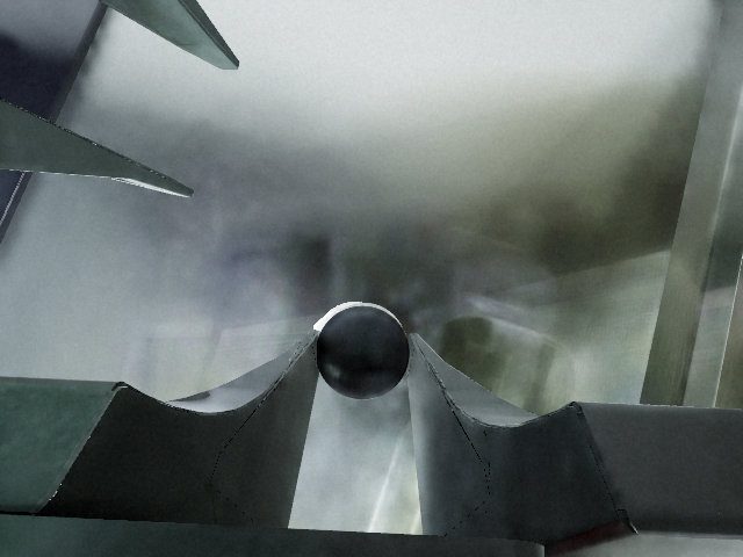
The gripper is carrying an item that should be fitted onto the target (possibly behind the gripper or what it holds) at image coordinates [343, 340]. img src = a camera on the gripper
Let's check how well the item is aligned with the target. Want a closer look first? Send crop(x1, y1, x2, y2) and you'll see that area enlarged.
crop(260, 230, 460, 430)
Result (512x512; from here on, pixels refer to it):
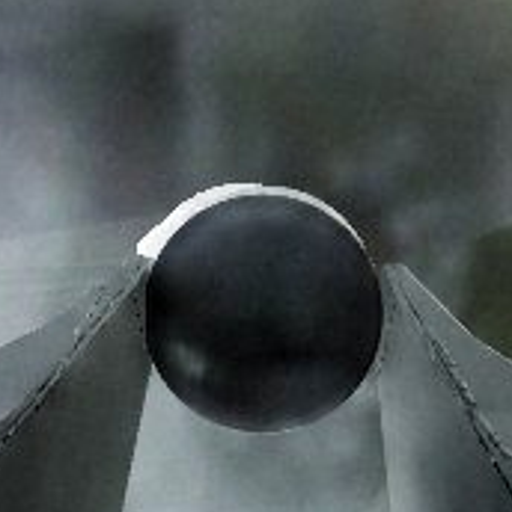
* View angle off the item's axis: 10°
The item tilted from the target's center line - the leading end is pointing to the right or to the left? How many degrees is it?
Left, 7°
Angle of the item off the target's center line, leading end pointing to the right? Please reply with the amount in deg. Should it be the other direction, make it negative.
-7
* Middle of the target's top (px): (213, 282)
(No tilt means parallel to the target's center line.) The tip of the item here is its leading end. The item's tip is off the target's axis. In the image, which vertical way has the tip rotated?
Up
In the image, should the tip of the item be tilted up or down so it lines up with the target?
down
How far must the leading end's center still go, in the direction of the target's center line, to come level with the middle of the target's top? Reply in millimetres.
Unclear when looking along the axis: roughly 0 to 8 mm. A side view would help.
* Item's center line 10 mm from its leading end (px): (264, 304)
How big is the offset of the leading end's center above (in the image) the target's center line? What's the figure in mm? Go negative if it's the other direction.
-2
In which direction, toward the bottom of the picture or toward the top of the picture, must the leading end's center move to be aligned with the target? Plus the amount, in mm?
Up, 2 mm
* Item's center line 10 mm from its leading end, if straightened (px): (256, 295)
